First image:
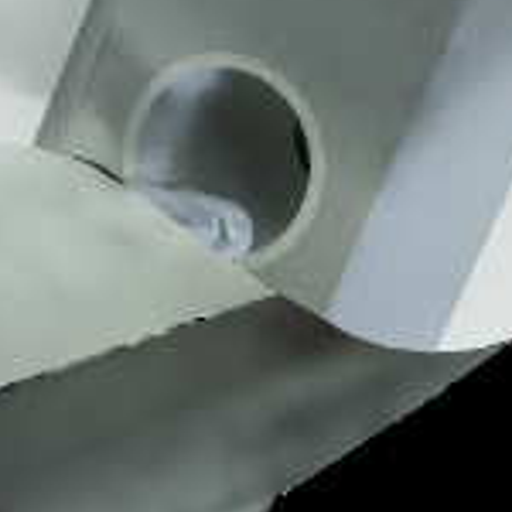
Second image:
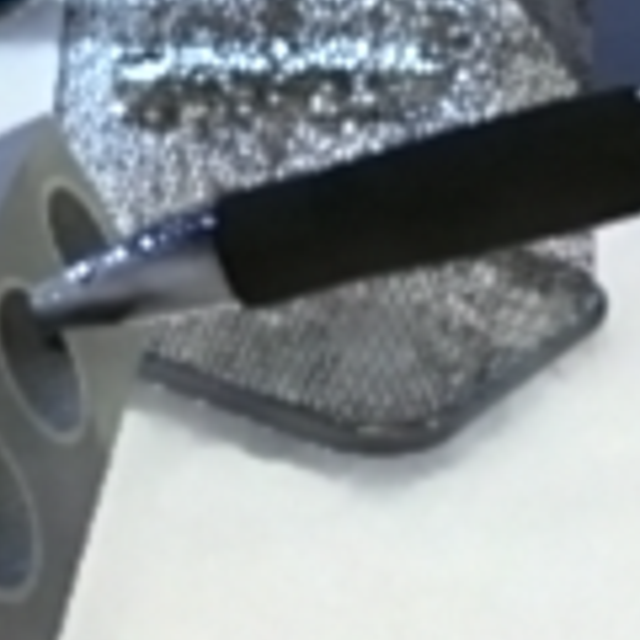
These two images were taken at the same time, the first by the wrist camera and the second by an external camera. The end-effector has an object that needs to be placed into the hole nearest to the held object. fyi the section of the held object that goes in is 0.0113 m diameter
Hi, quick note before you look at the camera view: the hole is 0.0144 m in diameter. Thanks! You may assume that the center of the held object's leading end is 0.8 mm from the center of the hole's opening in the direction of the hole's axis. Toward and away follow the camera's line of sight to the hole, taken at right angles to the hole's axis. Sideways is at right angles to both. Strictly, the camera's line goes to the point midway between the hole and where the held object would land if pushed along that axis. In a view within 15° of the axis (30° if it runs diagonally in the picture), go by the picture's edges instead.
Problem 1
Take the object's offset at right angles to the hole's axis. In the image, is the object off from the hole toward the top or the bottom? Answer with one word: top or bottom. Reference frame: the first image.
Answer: bottom
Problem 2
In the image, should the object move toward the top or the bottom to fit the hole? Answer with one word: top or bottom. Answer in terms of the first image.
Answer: top
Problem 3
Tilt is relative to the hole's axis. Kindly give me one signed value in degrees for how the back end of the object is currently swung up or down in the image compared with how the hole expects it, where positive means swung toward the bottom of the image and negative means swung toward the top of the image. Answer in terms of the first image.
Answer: -5°
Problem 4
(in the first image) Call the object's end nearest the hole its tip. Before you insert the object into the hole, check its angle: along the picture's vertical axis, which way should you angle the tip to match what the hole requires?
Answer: Up
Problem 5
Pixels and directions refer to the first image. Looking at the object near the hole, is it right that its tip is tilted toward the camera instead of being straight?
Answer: Yes
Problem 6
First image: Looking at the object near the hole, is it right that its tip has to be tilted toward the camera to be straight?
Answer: No
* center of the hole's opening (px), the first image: x=219, y=162
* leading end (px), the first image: x=227, y=229
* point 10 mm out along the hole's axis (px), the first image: x=159, y=174
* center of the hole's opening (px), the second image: x=40, y=359
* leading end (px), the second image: x=40, y=310
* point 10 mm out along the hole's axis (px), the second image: x=134, y=319
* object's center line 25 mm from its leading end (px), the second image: x=295, y=237
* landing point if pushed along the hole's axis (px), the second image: x=33, y=313
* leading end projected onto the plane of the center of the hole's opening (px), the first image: x=232, y=228
